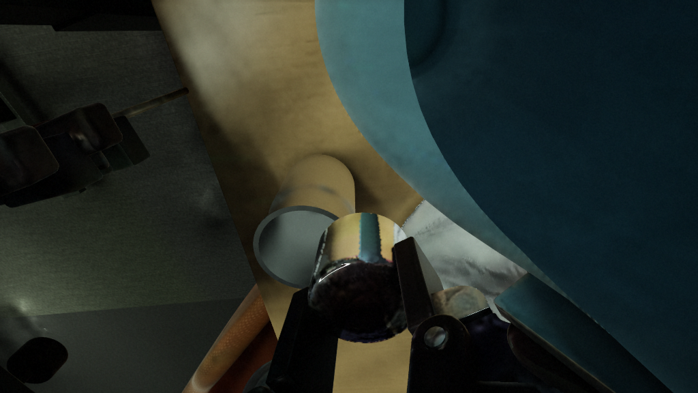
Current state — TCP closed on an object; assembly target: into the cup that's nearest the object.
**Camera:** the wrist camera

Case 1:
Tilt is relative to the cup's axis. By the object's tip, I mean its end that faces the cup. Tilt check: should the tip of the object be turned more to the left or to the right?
left

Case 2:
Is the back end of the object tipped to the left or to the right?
left

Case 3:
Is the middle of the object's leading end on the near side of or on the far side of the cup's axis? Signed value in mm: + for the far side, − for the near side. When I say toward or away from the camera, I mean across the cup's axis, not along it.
-30.9

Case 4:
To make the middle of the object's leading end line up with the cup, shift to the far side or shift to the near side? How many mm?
Far side, 30.9 mm

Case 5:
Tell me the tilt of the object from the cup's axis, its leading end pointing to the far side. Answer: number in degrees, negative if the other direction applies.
2
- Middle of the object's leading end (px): (363, 251)
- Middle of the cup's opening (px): (305, 250)
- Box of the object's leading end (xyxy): [318, 211, 409, 287]
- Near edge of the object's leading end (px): (370, 212)
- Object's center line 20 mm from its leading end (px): (363, 285)
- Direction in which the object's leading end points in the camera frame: [0.05, -0.43, 0.90]
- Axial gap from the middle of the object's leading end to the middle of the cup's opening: 35.2 mm
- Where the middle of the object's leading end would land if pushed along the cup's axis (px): (362, 208)
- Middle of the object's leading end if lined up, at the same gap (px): (294, 298)
